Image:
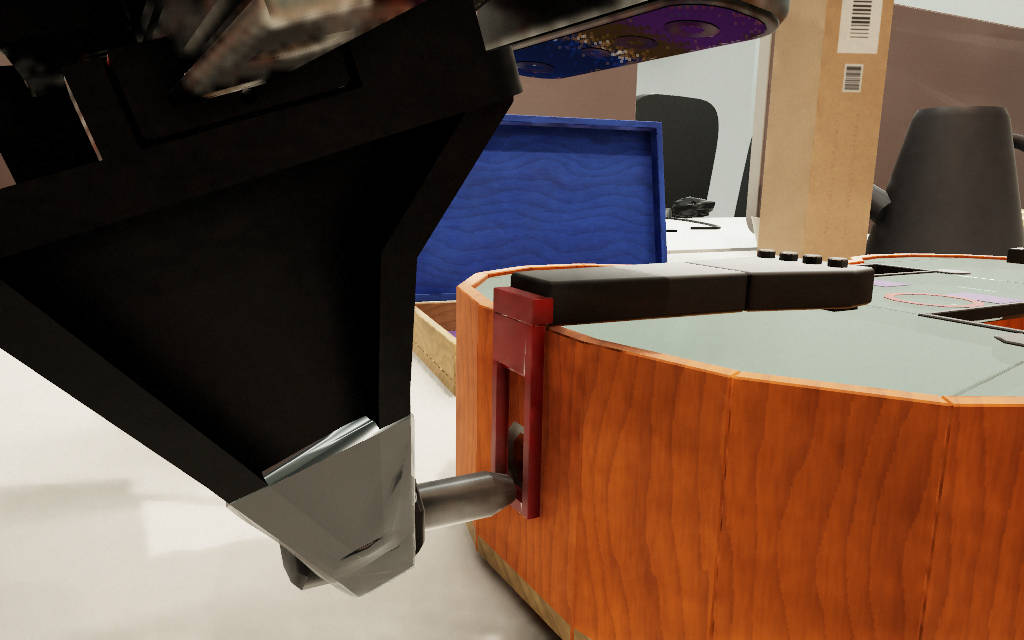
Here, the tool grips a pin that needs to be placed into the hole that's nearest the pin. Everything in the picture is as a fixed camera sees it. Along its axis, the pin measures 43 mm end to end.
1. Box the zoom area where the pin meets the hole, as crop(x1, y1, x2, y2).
crop(290, 220, 710, 640)
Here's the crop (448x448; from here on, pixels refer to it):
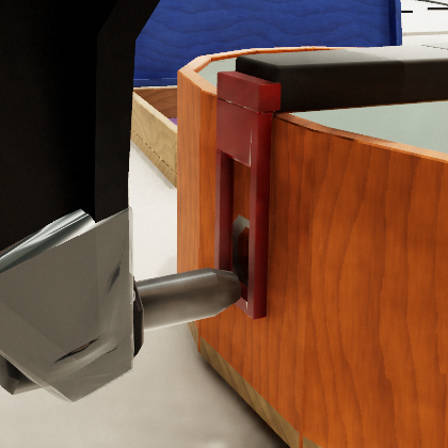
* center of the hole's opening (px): [234, 224]
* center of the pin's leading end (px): [235, 286]
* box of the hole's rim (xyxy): [220, 154, 248, 296]
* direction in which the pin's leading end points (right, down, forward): [0.87, -0.07, 0.49]
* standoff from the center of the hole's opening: 2 mm
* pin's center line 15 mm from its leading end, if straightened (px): [159, 303]
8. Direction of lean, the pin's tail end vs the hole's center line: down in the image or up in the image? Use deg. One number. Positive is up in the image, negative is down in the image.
1
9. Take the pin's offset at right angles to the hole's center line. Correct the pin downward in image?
No
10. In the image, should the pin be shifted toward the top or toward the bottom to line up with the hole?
Toward the top
